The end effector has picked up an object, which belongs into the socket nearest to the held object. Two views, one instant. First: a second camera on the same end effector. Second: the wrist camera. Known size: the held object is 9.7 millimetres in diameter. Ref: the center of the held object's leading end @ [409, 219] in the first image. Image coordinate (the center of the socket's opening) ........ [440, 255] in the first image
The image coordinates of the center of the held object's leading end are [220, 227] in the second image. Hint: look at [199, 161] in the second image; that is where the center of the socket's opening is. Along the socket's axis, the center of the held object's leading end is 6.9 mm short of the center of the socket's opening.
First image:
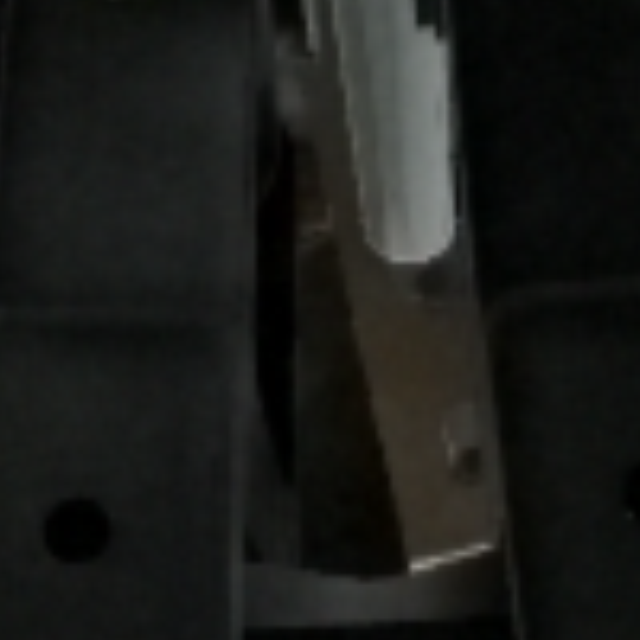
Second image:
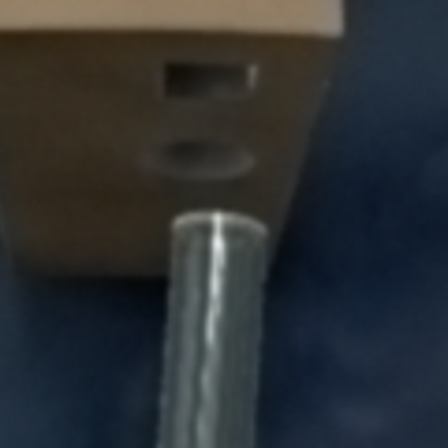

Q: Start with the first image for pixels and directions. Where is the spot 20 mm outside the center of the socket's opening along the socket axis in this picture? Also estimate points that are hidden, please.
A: [420, 186]
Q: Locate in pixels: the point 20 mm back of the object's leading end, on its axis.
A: [402, 144]
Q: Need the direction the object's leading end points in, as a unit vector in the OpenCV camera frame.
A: [-0.06, 0.45, 0.89]
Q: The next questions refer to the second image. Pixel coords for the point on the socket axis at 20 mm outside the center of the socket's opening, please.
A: [202, 337]
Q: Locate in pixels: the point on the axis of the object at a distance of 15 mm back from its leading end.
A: [211, 359]
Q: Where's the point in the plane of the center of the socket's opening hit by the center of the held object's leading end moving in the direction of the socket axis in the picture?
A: [218, 169]
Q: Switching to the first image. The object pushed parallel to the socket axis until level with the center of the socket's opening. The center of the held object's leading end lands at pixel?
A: [416, 242]
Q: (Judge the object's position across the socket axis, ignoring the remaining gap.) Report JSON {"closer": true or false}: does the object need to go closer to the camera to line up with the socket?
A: {"closer": true}
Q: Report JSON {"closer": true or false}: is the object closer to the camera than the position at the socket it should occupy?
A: {"closer": false}
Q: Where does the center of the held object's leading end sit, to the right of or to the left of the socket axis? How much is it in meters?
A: 0.0021 m left
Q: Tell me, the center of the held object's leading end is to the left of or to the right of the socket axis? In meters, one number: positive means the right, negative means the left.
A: -0.0021
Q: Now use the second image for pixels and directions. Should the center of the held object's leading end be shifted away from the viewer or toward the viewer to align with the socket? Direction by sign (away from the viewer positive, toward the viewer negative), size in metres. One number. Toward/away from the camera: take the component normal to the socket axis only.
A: -0.0023
